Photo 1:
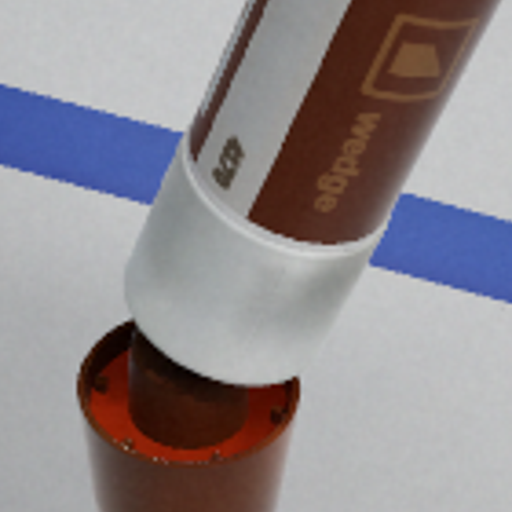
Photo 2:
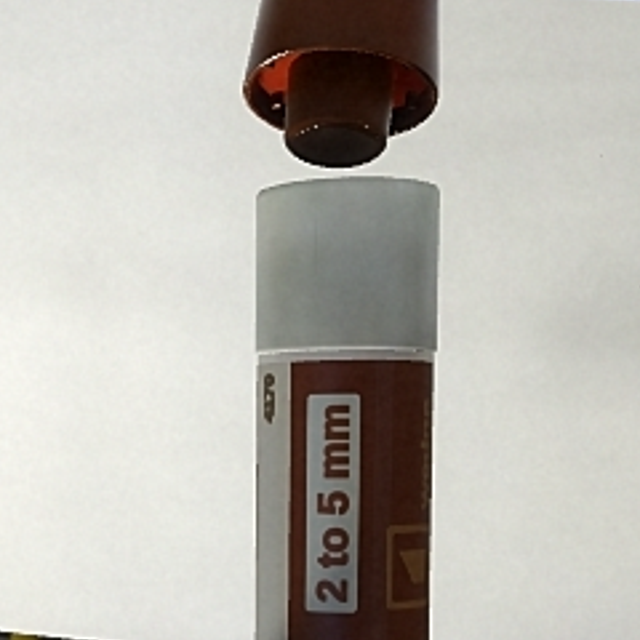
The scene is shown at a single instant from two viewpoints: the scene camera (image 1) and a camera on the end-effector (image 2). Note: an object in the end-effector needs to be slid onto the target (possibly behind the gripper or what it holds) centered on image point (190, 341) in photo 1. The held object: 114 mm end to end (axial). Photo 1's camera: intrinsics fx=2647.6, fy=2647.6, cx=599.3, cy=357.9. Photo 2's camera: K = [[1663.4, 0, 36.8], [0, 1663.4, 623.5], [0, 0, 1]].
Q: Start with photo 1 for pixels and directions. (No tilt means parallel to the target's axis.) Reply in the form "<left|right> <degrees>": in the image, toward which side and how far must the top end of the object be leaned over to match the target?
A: left 17
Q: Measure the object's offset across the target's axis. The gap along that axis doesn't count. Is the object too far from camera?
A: Yes
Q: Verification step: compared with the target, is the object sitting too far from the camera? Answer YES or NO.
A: YES
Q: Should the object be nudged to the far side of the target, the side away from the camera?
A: No
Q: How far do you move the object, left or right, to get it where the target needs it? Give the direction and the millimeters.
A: 3 mm left
